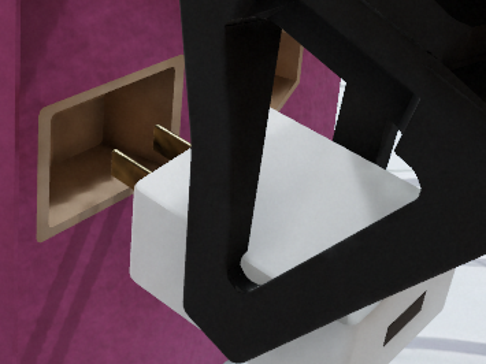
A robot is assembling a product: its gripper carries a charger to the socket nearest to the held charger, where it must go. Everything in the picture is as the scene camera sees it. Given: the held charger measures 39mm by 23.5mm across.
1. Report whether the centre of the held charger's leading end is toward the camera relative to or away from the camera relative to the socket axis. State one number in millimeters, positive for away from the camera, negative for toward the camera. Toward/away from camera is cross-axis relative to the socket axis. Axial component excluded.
5.2
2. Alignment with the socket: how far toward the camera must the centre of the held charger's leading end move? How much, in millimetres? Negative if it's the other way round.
5.2
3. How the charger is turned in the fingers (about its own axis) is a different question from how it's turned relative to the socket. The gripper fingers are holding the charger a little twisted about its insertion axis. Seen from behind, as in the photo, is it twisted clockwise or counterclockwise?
Counterclockwise
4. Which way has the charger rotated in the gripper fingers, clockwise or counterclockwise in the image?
Counterclockwise
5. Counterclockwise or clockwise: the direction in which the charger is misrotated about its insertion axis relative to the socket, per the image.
counterclockwise
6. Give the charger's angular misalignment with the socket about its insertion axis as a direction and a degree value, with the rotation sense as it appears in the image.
anticlockwise 11 deg
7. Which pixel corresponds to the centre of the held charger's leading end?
[134, 148]
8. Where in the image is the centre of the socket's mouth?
[115, 143]
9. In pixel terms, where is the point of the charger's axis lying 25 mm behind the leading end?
[226, 206]
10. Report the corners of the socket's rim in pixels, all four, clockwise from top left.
[50, 114], [175, 65], [168, 167], [48, 229]
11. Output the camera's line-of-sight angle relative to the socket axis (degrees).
56
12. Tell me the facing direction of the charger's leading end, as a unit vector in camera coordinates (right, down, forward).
[-0.72, -0.42, 0.56]
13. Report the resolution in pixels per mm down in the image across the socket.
4.9
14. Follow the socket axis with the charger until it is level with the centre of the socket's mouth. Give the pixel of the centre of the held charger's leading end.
[128, 146]
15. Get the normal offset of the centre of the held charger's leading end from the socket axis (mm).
5.2
